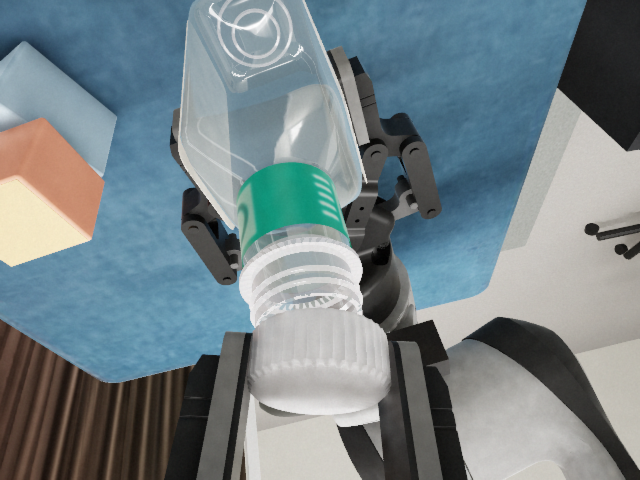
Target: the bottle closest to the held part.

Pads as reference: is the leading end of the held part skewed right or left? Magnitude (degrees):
0°

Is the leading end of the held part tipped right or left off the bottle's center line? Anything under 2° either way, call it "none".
Right
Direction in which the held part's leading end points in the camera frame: [0.01, -0.76, 0.65]
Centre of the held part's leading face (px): (319, 341)
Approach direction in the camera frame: [-0.19, -0.75, 0.63]
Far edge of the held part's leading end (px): (323, 369)

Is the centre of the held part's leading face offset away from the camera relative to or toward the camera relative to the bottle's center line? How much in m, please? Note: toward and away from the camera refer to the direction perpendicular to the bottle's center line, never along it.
Away, 0.0004 m
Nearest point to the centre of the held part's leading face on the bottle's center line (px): (313, 342)
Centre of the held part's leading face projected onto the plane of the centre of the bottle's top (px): (315, 323)
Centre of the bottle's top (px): (309, 323)
